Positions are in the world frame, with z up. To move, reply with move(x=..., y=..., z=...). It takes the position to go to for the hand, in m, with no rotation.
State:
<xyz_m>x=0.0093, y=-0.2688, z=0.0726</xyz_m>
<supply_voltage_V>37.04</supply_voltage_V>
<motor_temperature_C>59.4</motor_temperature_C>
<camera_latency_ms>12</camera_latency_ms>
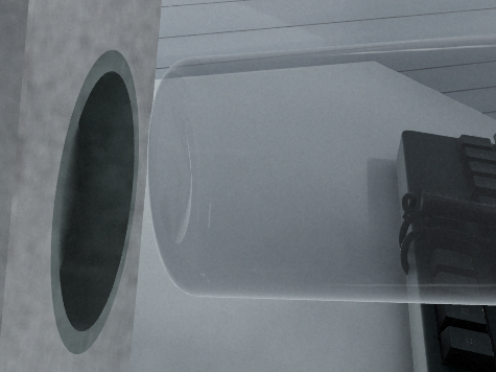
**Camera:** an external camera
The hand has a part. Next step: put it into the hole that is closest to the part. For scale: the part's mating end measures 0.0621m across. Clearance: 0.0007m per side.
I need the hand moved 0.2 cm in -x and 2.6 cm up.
move(x=0.0073, y=-0.2688, z=0.0986)
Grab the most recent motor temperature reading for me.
59.4 C
